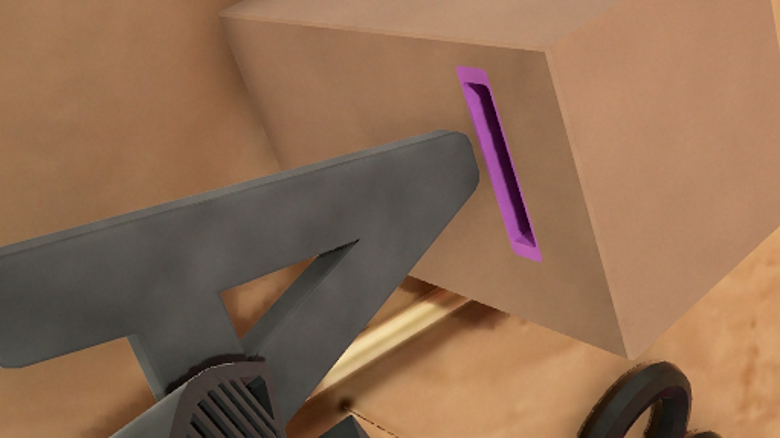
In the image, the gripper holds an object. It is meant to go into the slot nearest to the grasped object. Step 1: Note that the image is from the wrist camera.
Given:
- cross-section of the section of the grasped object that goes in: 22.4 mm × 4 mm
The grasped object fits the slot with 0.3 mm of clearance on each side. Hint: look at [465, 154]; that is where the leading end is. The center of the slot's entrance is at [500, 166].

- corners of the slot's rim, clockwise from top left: [461, 81], [487, 85], [537, 248], [511, 240]
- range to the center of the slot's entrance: 13.1 cm
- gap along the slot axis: 2.5 mm
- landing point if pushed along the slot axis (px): [480, 144]
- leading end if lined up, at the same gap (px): [486, 176]
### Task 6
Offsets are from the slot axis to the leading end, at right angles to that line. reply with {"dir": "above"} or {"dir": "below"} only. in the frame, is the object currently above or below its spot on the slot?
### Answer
{"dir": "above"}
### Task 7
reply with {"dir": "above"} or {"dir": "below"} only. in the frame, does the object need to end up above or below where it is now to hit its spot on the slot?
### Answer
{"dir": "below"}
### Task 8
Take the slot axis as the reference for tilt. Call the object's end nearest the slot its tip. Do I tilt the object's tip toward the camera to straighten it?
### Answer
Yes.
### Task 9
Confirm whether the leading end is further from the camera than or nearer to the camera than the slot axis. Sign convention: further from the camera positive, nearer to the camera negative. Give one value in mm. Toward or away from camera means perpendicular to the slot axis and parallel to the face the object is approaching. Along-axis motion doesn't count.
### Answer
1.0
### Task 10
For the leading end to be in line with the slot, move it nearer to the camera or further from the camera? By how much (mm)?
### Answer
nearer, 1.0 mm
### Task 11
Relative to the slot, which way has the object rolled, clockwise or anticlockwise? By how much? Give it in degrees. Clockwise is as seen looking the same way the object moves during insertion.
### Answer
clockwise, 1°
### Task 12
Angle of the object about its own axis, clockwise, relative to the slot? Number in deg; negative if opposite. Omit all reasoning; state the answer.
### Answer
1
